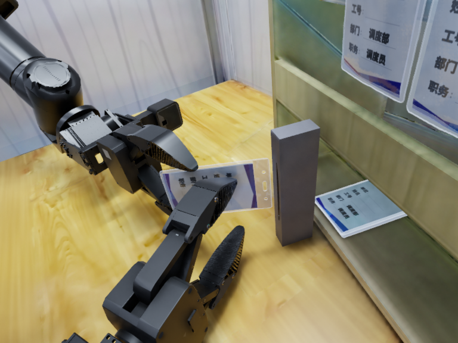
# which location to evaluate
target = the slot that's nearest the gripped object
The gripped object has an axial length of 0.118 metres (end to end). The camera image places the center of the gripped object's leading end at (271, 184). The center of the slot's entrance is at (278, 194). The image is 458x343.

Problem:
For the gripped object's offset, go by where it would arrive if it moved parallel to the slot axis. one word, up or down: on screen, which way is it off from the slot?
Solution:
up
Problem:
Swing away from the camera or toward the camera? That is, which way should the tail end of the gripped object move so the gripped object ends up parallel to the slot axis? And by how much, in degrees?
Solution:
Toward, 11.4 degrees
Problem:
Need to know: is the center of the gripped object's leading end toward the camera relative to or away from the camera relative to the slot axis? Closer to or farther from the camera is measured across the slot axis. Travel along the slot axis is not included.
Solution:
Toward
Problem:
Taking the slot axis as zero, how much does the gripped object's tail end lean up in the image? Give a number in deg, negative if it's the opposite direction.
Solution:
10.8
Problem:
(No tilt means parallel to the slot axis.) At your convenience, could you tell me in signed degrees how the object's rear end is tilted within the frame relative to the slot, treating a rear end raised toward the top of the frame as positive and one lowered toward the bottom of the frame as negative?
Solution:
+10.8°
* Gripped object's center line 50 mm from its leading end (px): (226, 190)
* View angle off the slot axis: 73.8 degrees
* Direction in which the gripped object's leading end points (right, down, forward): [0.99, -0.12, -0.07]
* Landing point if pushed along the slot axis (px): (278, 182)
